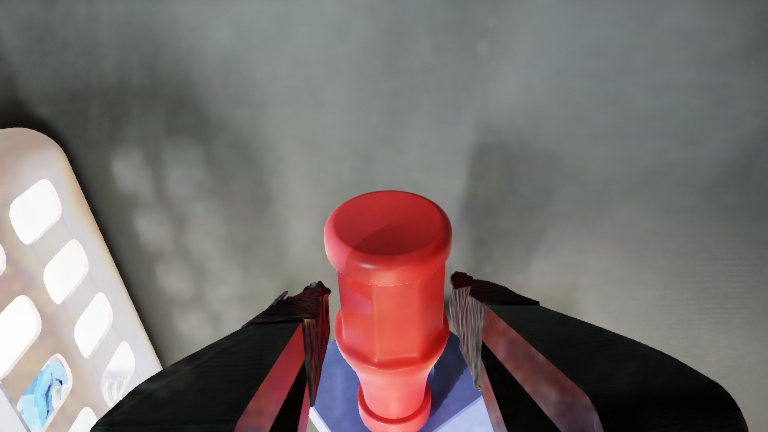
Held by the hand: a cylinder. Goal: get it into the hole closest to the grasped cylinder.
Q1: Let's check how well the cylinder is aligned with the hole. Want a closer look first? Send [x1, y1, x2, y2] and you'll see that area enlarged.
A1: [250, 82, 600, 432]
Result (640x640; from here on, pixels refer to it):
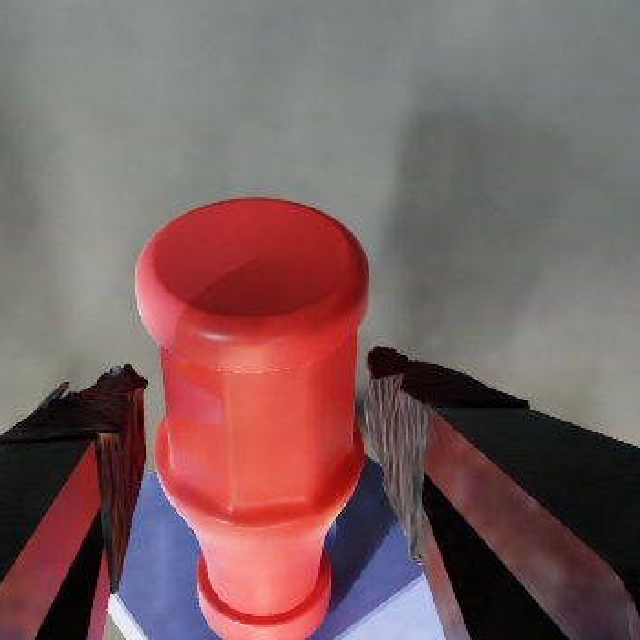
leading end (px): x=264, y=596
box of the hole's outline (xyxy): [199, 491, 336, 597]
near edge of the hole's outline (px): x=286, y=589
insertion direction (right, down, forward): [0.29, 0.86, 0.42]
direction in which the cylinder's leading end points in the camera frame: [0.03, 0.81, 0.59]
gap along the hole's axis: 5 mm
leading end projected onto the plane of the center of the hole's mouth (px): x=271, y=614
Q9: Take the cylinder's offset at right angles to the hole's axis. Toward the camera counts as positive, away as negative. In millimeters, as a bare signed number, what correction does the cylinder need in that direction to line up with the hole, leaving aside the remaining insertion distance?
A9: -18
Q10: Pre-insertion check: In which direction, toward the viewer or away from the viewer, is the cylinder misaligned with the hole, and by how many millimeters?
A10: Toward the viewer, 18 mm
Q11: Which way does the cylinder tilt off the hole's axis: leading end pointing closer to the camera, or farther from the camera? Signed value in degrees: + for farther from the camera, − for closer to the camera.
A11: 13
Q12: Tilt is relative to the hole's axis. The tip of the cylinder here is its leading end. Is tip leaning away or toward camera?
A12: away
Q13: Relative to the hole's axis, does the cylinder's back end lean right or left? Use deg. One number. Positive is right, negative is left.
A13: 12
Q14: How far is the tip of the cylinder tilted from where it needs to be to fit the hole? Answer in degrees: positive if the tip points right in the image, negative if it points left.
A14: -12°
